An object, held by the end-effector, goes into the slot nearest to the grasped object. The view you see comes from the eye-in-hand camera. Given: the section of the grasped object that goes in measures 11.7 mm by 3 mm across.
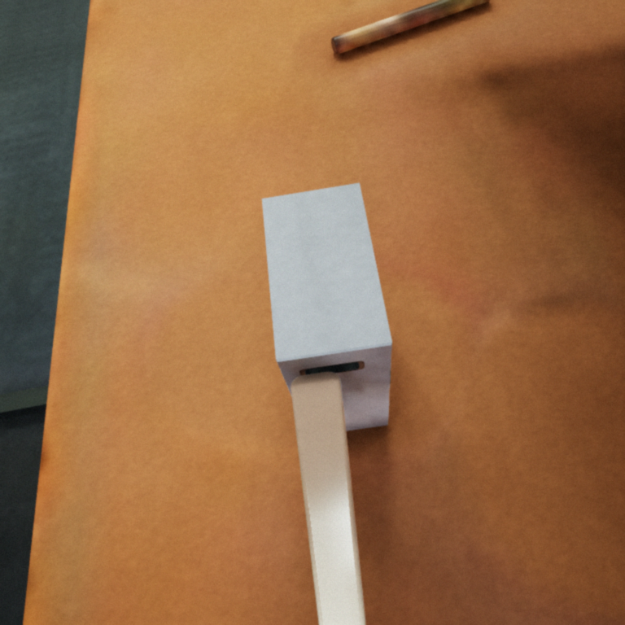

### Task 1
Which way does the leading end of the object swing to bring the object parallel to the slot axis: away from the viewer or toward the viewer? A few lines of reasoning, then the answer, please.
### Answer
If it were straight, the object would be seen about 68° from end-on
It's seen about 47° from end-on
Its back end leans 68 - 47 = 21° toward the viewer, so its leading end points away from the viewer
Answer: Toward
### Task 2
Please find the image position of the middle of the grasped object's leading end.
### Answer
(314, 376)
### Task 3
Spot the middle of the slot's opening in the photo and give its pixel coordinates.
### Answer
(332, 369)
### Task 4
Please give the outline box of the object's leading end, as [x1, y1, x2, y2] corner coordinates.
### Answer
[291, 368, 338, 384]
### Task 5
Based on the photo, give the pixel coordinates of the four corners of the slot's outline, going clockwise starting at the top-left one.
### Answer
(304, 369), (358, 361), (359, 368), (306, 376)
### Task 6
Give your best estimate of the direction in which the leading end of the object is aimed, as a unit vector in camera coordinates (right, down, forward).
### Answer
[-0.08, -0.64, 0.77]
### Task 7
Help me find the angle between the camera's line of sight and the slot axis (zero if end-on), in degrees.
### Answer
68
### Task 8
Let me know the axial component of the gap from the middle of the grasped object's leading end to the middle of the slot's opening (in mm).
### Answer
2.0
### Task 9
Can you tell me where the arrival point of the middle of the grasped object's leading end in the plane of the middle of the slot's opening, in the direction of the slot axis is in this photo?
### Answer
(314, 368)
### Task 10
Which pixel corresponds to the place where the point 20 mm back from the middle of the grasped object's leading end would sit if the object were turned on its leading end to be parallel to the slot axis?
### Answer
(325, 460)
